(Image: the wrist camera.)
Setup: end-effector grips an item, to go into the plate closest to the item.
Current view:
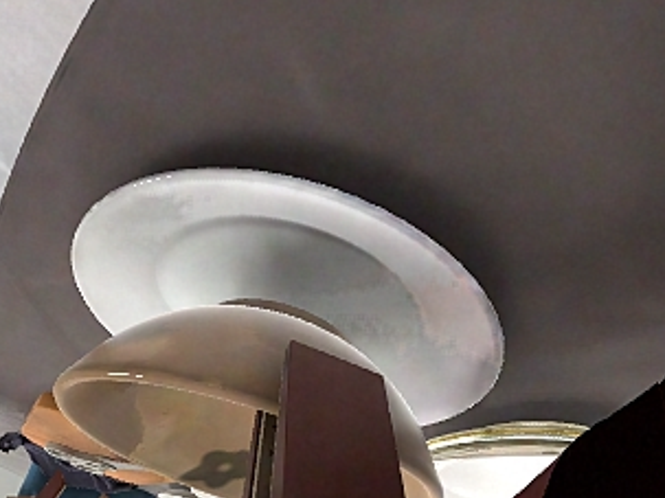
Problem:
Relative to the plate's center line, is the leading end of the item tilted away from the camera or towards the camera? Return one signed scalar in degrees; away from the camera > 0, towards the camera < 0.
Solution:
0
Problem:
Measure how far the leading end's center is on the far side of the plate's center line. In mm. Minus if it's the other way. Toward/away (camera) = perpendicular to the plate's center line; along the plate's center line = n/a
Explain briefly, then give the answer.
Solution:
Leading end at (278, 345), plate at (275, 342)
Gap along the axis ≈ 8.5 mm
Pushed straight in, it lands at (284, 326)
Its miss has a component of 18.4 px towards the camera
Scale that way ≈ 1.23 px/mm
Offset = 18.4 / 1.23 = 15.0 mm
=> -15.0
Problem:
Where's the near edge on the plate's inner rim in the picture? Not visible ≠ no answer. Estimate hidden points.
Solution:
(320, 197)
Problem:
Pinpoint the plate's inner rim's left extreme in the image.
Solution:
(81, 284)
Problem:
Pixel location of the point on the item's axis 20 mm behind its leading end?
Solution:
(263, 394)
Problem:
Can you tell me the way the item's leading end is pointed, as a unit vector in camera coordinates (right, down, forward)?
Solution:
[0.24, -0.87, 0.42]
